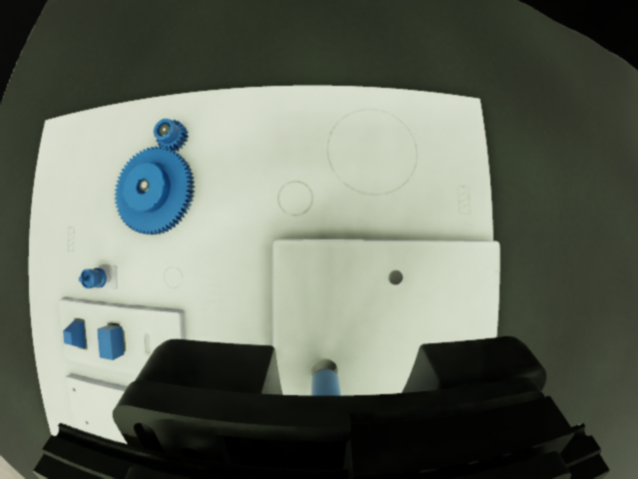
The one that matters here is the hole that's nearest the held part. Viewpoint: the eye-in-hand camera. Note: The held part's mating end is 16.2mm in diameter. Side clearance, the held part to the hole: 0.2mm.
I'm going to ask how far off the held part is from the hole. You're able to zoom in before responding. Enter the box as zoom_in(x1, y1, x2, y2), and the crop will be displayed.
zoom_in(270, 320, 370, 420)
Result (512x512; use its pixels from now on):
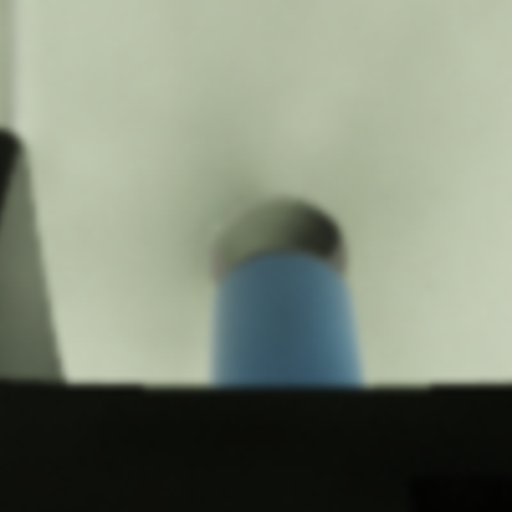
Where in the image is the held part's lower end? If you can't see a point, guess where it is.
(282, 307)
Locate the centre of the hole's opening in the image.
(277, 260)
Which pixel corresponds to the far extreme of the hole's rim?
(280, 323)
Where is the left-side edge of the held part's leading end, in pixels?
(210, 310)
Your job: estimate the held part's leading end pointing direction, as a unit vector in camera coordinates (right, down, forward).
[0.00, -0.06, 1.00]
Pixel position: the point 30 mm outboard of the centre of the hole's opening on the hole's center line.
(282, 355)
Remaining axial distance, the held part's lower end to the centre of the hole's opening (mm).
17 mm
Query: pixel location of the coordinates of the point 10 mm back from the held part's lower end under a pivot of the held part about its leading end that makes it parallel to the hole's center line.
(284, 341)
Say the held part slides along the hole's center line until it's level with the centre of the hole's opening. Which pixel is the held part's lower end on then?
(279, 258)
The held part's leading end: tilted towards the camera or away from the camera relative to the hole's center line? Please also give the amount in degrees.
7° towards
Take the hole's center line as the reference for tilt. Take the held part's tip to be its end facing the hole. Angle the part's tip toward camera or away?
away
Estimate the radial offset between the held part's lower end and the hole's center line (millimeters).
0
